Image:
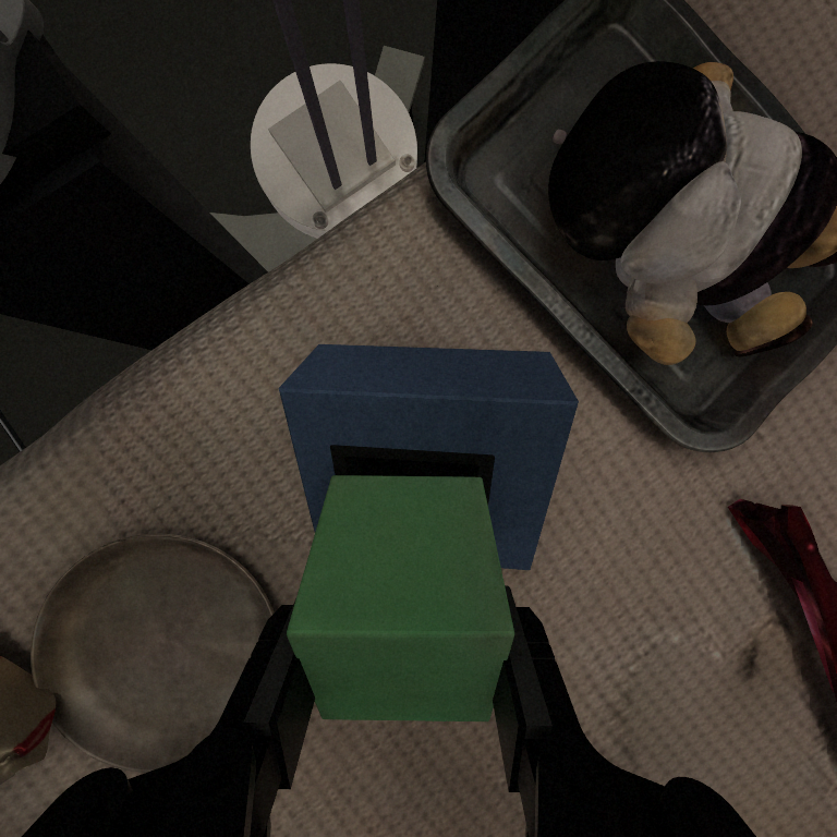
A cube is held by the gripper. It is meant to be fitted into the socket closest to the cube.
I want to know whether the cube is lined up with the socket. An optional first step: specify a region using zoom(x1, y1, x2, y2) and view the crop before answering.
zoom(210, 370, 600, 760)
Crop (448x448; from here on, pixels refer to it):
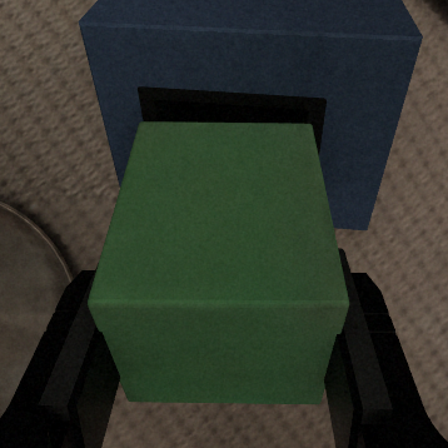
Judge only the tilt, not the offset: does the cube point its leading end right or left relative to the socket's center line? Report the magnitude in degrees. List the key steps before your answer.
Leading end at (228, 179)
30 mm back along its center line: (223, 272)
If it were straight, that would be at (214, 271)
The difference has a component of 8.9 px right
At about 3.87 px/mm, that's 8.9 / 3.87 = 2.3 mm
Its back end leans asin(2.3 / 30) = 4° that way, so its leading end points left
Answer: left, 4°
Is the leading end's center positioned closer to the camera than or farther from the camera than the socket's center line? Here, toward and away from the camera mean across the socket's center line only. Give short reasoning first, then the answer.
Leading end at (228, 179), socket at (231, 158)
Gap along the axis ≈ 15.1 mm
Pushed straight in, it lands at (233, 144)
Its miss has a component of 14.1 px closer to the camera
Scale that way ≈ 1.96 px/mm
Offset = 14.1 / 1.96 = 7.2 mm
Answer: closer
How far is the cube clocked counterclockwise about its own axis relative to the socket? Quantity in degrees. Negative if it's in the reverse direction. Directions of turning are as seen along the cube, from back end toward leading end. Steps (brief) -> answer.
Across its leading end, its midline runs from (150, 178) to (306, 179)
Matched to the socket, that would run from (150, 178) to (306, 179)
So it's rolled about 0°
Answer: 0
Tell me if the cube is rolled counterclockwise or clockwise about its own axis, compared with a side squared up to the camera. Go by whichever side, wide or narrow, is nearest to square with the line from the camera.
counterclockwise
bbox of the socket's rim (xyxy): [154, 99, 310, 209]
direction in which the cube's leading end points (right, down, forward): [0.02, -0.55, 0.84]
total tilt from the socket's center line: 4°
